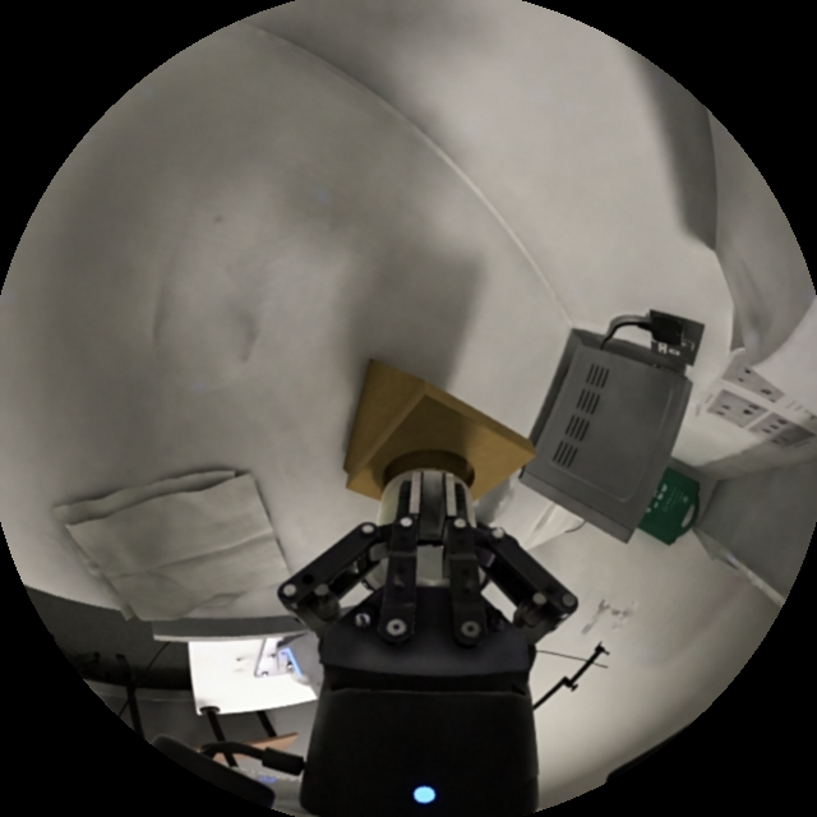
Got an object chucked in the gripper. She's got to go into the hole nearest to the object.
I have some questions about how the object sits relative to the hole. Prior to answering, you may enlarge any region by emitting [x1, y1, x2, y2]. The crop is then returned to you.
[300, 410, 510, 620]
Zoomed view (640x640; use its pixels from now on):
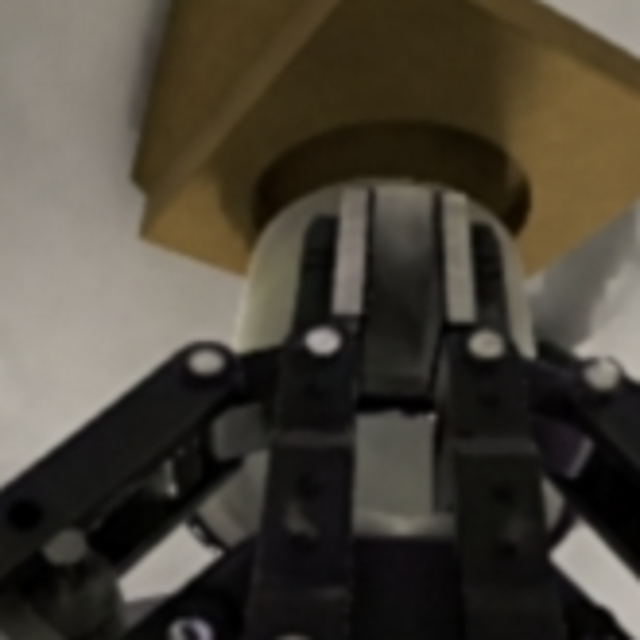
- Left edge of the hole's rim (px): (250, 217)
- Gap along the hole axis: 10 mm
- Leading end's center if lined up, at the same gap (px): (392, 242)
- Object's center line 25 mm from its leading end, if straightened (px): (387, 352)
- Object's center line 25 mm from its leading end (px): (384, 340)
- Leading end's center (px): (386, 277)
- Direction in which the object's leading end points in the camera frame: [0.07, -0.44, 0.89]
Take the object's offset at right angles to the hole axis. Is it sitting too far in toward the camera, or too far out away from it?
Too far out away from it
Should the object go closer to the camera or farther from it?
Closer
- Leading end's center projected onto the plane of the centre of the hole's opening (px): (385, 249)
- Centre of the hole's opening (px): (391, 214)
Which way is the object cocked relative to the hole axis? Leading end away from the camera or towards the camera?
Away
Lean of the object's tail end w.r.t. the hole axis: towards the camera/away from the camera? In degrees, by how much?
13° towards
